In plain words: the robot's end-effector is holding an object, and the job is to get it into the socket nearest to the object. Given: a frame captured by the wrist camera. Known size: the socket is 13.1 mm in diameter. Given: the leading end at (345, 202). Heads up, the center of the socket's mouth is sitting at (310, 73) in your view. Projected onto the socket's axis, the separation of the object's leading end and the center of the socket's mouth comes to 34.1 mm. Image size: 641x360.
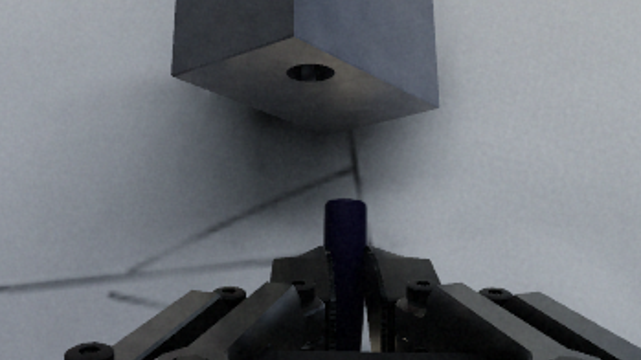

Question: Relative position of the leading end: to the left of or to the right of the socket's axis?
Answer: right
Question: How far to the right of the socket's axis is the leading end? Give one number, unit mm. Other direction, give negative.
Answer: 9
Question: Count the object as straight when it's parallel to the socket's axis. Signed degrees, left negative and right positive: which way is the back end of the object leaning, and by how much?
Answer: -2°
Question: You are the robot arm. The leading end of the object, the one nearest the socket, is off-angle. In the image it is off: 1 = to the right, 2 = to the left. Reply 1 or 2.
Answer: 1
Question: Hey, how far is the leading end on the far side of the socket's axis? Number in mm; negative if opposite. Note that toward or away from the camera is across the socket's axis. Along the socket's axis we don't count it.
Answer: 6
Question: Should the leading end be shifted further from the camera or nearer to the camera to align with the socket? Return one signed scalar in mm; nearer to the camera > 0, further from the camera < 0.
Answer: 6
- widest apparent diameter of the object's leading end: 43 px
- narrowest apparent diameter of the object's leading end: 9 px
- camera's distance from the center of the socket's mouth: 23.3 cm
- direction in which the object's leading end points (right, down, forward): [0.02, -0.93, 0.35]
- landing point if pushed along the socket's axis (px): (343, 80)
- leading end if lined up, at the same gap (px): (311, 197)
